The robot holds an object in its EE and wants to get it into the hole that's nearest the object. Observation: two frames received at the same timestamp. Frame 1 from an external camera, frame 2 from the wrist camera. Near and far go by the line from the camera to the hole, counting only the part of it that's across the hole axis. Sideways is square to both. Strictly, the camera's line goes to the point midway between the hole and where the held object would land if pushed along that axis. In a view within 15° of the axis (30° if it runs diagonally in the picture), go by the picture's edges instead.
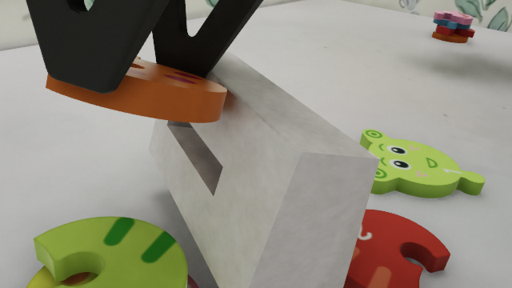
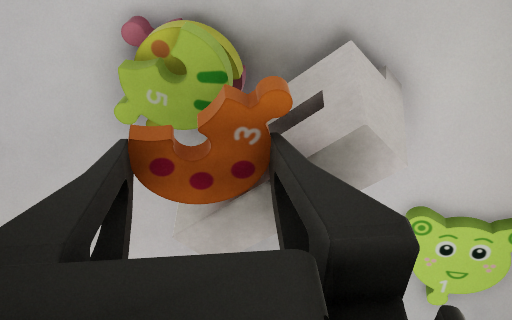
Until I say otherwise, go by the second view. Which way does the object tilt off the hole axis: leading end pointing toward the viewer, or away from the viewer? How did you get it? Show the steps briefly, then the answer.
If it were straight, the object would be seen about 58° from end-on
It's seen about 53° from end-on
Its back end leans 58 - 53 = 5° toward the viewer, so its leading end points away from the viewer
Answer: away
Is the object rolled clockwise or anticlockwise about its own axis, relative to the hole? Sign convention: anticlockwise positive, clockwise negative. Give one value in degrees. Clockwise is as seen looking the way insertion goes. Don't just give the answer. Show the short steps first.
Across its leading end, its midline runs from (223, 196) to (259, 175)
Matched to the hole, that would run from (223, 193) to (259, 177)
So it's rolled about 9° anticlockwise
Answer: 9
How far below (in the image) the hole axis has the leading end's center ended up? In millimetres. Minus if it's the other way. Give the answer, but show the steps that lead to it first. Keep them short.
Leading end at (241, 185), hole at (271, 131)
Gap along the axis ≈ 1.3 mm
Pushed straight in, it lands at (243, 187)
Its miss has a component of 61.2 px toward the bottom of the picture
Scale that way ≈ 2.6 px/mm
Offset = 61.2 / 2.6 = 23.5 mm
Answer: 23.5
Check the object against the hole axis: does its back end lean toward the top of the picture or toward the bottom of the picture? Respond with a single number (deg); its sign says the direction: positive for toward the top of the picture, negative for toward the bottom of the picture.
6
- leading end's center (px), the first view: (219, 99)
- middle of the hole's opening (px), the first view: (190, 142)
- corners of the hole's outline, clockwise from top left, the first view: (173, 101), (223, 167), (213, 196), (166, 125)
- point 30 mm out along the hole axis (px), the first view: (98, 134)
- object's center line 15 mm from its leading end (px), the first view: (169, 88)
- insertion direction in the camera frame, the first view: [0.84, 0.08, 0.53]
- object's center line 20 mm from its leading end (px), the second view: (208, 154)
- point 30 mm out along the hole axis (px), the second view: (217, 84)
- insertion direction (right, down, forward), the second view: [0.67, 0.53, 0.52]
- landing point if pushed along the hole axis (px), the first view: (223, 100)
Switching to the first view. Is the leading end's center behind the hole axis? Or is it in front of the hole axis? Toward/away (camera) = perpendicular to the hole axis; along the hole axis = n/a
in front
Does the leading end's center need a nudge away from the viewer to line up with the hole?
yes
